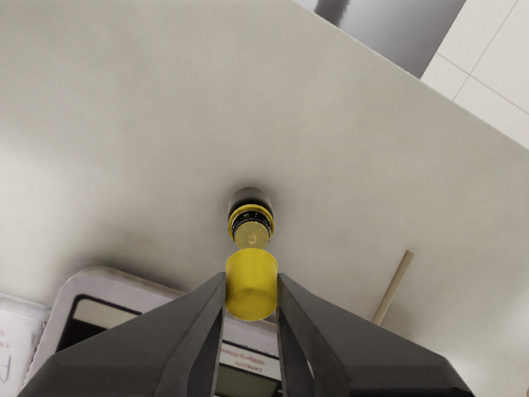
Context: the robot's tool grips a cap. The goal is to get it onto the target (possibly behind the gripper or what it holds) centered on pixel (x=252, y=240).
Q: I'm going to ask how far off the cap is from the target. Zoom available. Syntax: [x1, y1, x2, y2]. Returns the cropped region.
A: [190, 200, 300, 310]
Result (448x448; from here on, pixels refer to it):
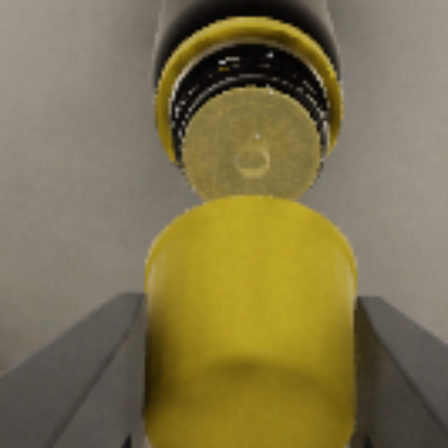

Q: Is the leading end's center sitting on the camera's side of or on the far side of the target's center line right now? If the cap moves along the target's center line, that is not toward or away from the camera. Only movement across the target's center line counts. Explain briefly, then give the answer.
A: Leading end at [251, 275], target at [252, 165]
Gap along the axis ≈ 10.6 mm
Pushed straight on, it lands at [248, 226]
Its miss has a component of 60.7 px away from the camera
Scale that way ≈ 8.23 px/mm
Offset = 60.7 / 8.23 = 7.4 mm
Answer: Far side

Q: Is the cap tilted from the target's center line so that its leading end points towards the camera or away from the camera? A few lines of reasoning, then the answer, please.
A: Leading end at [251, 275]
10 mm back along its center line: [250, 351]
If it were straight, that would be at [253, 330]
The difference has a component of 22.4 px away from the camera
At about 9.18 px/mm, that's 22.4 / 9.18 = 2.4 mm
Its rear end leans asin(2.4 / 10) = 14° that way, so its leading end points towards the camera
Answer: Towards

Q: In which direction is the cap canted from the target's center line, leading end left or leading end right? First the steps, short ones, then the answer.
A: Leading end at [251, 275]
10 mm back along its center line: [250, 351]
If it were straight, that would be at [253, 330]
The difference has a component of 4.5 px left
At about 10.54 px/mm, that's 4.5 / 10.54 = 0.4 mm
Its rear end leans asin(0.4 / 10) = 2° that way, so its leading end points right
Answer: Right

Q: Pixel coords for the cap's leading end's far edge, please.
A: [256, 350]

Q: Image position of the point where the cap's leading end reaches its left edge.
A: [144, 279]

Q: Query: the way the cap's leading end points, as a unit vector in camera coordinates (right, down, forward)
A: [-0.03, -0.51, 0.86]

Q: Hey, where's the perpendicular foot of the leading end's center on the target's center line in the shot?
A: [255, 210]
